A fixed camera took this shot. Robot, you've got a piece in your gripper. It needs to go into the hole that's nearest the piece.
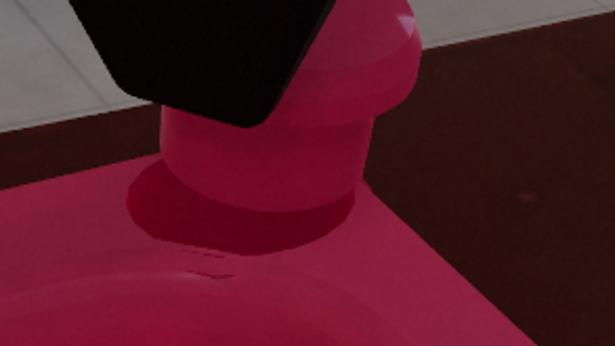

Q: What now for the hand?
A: Swing the piece's top 7.4° left and 5.0° away from the camera, pivoting on its leading end. Move the piece 2 mm left and 4 mm towards the camera. Then slide it straight in.
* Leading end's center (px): (265, 151)
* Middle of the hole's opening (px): (244, 194)
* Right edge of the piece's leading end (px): (364, 159)
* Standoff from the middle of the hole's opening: 3 mm
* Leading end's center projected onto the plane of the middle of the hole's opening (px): (266, 173)
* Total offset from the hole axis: 5 mm
